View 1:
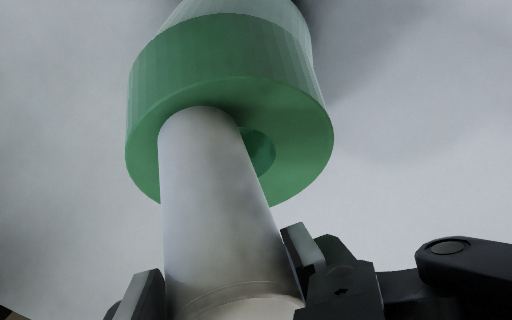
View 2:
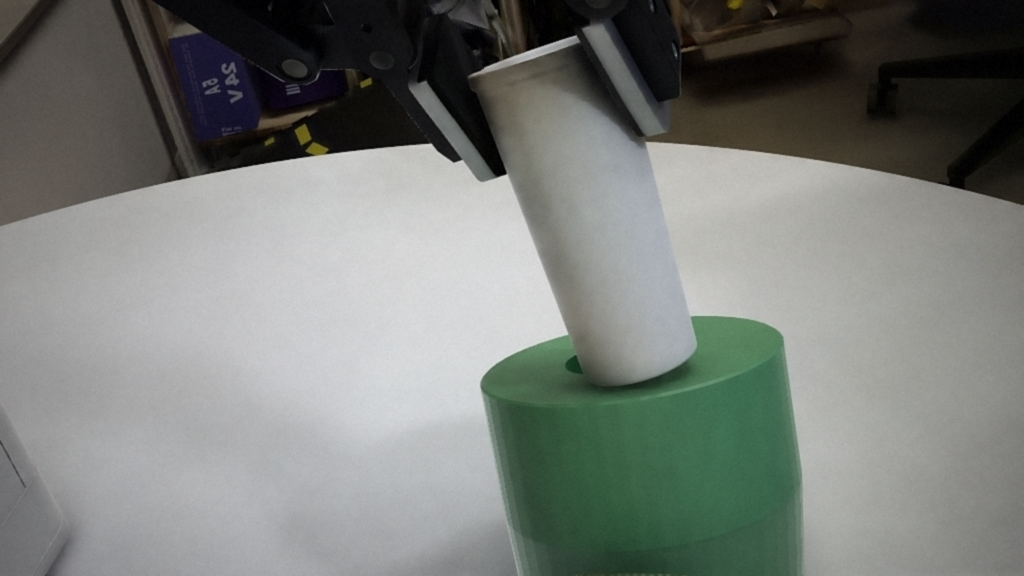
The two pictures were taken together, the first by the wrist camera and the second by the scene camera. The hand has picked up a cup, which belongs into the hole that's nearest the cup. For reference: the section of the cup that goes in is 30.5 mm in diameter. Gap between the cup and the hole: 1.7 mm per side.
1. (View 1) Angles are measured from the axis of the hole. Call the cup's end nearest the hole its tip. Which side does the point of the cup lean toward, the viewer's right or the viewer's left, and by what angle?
The viewer's left, 5°

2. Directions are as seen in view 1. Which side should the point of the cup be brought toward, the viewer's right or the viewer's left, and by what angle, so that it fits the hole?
The viewer's right, 5°

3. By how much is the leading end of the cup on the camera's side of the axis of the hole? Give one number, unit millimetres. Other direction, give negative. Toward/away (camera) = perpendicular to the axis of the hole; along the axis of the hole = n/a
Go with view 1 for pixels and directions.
16

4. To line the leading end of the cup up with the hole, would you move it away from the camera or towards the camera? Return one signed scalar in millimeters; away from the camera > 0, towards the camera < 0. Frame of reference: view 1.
16

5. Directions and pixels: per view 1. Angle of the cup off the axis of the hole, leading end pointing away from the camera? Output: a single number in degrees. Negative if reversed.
8
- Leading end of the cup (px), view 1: (198,138)
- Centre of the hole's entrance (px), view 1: (232,158)
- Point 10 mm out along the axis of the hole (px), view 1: (235,178)
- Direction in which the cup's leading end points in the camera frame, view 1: [-0.22, -0.64, 0.74]
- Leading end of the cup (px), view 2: (640,360)
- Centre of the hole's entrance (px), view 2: (628,355)
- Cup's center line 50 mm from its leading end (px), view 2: (579,167)
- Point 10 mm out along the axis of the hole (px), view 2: (622,318)
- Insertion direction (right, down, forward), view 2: [0.18, 0.97, 0.17]
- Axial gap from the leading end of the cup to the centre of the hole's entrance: 3 mm
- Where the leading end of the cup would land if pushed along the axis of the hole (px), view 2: (642,373)
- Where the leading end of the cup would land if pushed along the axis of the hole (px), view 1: (198,132)

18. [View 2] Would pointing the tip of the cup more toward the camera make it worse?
No

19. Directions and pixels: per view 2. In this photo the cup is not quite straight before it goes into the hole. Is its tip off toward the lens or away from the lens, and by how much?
Away from the lens, 5°
